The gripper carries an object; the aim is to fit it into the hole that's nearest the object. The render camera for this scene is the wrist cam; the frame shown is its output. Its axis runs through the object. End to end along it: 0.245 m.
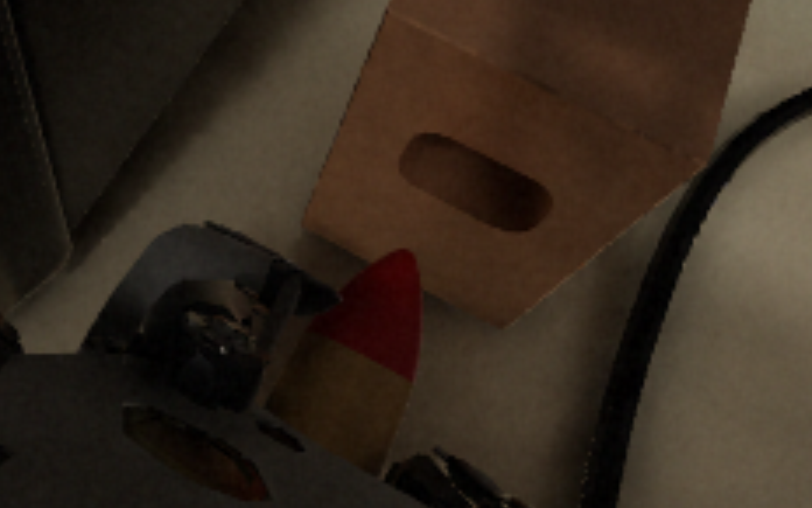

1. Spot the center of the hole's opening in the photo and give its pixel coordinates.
(472, 184)
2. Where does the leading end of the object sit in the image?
(406, 252)
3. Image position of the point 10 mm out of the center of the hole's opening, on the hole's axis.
(455, 225)
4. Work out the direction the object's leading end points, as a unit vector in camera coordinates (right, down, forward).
[0.44, -0.81, 0.37]
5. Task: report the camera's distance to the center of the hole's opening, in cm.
16.6 cm
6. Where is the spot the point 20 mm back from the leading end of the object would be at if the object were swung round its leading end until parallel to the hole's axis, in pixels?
(368, 336)
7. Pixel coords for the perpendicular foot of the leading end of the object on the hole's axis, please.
(450, 235)
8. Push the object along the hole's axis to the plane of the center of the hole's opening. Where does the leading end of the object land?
(428, 204)
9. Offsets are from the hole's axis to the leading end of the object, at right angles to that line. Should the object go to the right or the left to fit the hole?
It should go to the right.
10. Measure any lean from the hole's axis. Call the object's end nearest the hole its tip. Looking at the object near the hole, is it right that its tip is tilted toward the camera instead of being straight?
Yes
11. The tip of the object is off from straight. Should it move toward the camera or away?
away
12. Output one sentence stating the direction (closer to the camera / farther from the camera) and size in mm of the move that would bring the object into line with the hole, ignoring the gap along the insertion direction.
Move it 12.9 mm closer to the camera.
